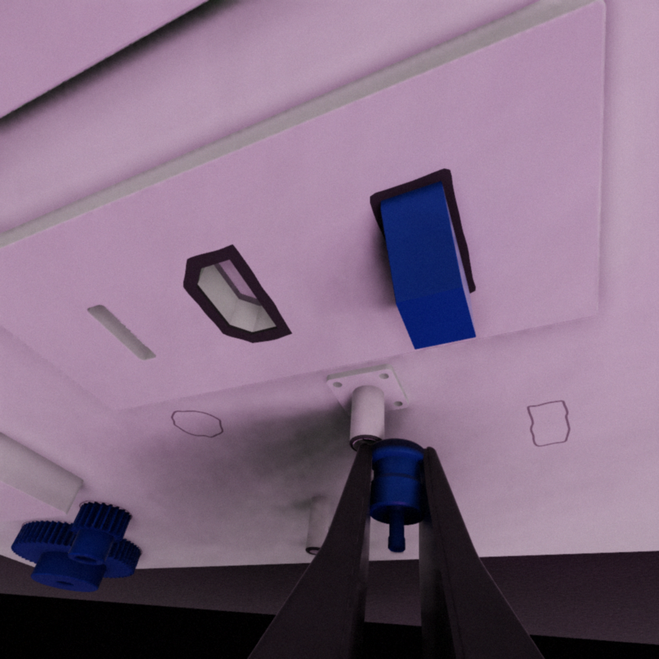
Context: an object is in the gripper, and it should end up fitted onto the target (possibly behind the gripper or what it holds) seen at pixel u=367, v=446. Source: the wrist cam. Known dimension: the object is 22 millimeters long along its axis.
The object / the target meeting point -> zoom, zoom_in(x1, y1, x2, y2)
zoom_in(320, 420, 480, 580)
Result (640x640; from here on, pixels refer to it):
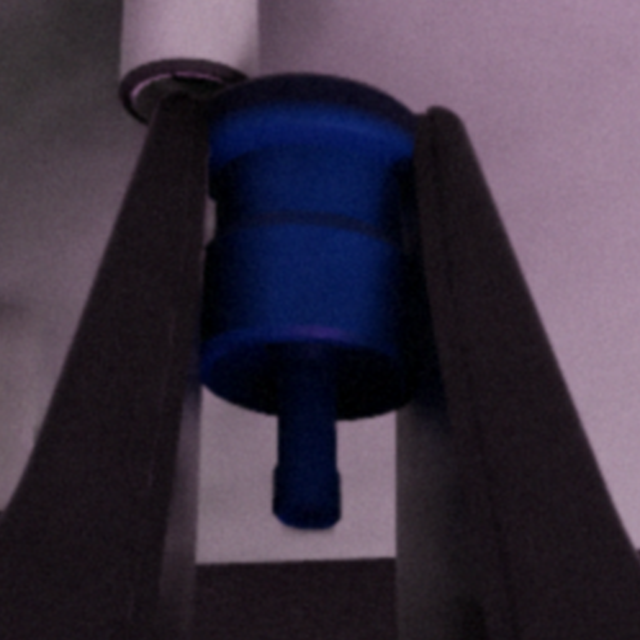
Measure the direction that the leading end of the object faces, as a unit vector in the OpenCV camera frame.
[0.11, -0.72, 0.68]
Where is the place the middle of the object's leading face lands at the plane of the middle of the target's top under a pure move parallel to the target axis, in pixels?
(307, 120)
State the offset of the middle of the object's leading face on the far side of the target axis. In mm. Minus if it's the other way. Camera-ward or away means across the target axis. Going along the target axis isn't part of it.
1.6
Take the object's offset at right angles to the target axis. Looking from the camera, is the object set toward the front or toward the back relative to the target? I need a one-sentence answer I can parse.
It is set toward the back.
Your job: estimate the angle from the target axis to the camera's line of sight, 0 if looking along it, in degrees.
61.3
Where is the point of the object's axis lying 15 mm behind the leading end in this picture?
(307, 387)
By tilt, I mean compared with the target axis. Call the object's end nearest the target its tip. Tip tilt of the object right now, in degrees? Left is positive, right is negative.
-1.6°
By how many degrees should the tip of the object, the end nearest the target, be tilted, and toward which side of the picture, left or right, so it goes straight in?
1.6° to the left
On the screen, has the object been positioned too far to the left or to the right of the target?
It has been positioned too far to the right.
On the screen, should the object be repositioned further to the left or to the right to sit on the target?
It should be repositioned further to the left.
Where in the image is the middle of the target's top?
(188, 103)
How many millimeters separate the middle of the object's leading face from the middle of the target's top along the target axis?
0.5 mm
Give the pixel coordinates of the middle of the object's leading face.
(307, 128)
